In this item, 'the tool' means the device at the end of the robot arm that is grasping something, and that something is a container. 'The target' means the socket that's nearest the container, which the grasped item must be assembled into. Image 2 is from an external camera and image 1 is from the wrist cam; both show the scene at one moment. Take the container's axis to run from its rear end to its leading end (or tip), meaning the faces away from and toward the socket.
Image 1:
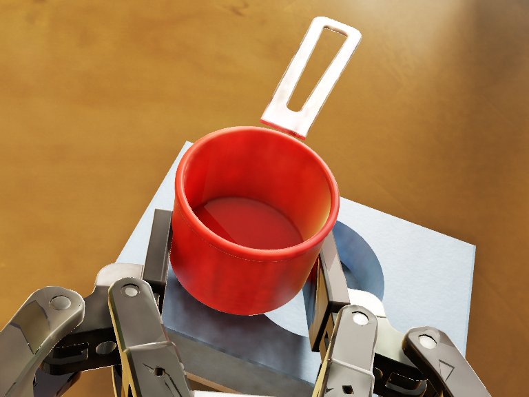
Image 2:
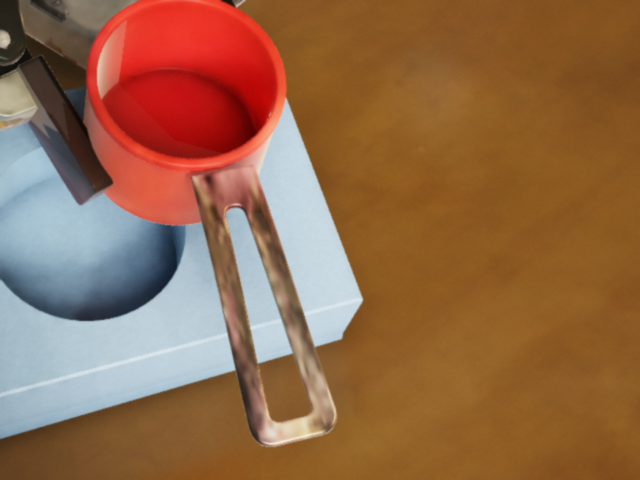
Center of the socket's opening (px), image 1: [314, 271]
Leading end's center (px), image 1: [240, 251]
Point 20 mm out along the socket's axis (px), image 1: [328, 241]
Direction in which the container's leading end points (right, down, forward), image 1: [-0.19, 0.61, 0.77]
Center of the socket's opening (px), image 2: [86, 227]
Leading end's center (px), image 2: [173, 143]
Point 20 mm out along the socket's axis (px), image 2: [90, 195]
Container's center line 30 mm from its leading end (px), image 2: [185, 89]
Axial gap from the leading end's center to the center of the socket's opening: 14 mm
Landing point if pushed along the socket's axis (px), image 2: [168, 166]
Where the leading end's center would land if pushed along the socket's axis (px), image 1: [234, 271]
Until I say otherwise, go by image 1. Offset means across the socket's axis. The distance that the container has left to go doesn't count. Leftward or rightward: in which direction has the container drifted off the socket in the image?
Leftward
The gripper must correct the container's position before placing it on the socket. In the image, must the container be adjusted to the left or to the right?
To the right
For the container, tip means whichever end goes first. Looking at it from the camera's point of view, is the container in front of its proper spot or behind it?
front
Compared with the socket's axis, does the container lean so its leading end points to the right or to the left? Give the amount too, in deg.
Left, 0.6 degrees
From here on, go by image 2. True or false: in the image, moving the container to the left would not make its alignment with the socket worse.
True
